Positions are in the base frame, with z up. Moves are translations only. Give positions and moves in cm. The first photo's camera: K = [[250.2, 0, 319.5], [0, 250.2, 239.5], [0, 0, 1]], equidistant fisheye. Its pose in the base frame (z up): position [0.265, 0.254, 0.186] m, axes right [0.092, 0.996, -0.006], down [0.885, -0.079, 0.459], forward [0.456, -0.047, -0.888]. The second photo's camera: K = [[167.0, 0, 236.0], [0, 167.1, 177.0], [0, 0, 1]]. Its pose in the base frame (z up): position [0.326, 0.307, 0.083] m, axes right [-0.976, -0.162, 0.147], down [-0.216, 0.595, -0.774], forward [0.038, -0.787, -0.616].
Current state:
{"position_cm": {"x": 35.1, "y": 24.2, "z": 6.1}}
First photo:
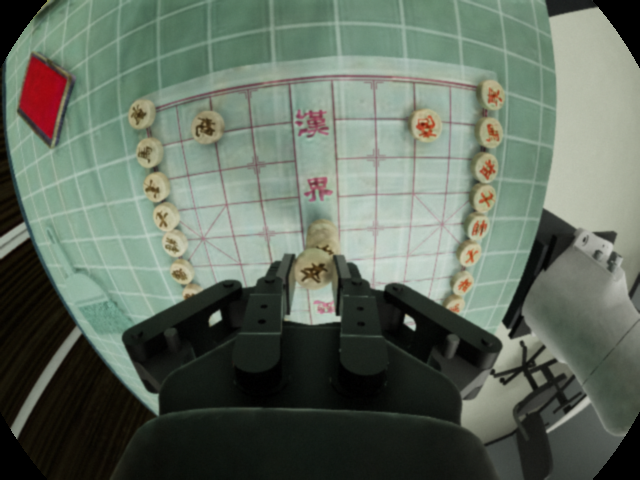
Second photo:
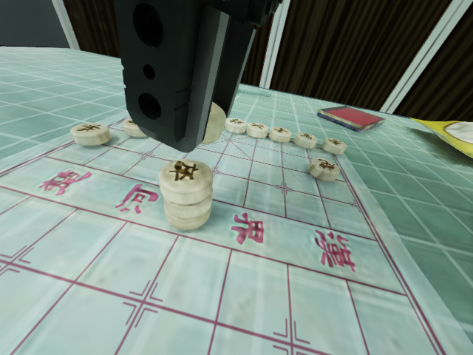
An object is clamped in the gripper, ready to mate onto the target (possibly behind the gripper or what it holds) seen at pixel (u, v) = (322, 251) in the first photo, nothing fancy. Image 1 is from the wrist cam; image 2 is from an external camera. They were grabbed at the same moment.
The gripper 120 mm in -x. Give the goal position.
{"x": 23.1, "y": 24.2, "z": 6.1}
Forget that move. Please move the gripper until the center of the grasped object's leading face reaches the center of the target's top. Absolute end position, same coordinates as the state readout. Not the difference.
{"x": 35.2, "y": 24.8, "z": 4.1}
